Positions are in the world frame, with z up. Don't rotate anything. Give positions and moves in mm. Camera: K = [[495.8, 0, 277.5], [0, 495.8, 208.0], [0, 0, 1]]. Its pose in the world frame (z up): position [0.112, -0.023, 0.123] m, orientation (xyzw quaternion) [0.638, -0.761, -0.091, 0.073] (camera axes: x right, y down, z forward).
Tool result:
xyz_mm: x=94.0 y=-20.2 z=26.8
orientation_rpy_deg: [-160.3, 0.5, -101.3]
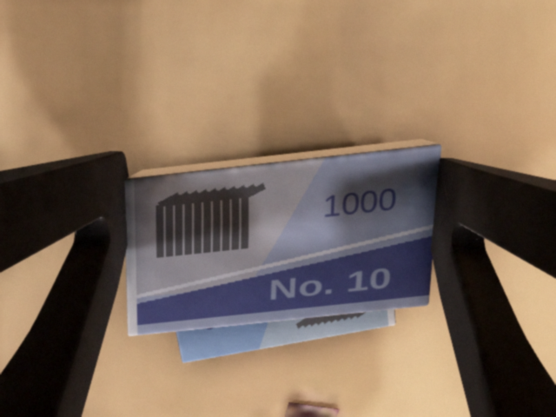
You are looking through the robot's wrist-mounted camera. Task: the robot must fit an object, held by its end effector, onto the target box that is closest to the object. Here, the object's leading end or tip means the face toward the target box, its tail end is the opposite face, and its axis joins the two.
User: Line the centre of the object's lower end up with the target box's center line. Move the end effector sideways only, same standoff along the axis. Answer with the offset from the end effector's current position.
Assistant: x=-14.1 y=2.2 z=0.0
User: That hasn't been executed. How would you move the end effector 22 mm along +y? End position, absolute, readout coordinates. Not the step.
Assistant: x=94.0 y=1.8 z=26.8
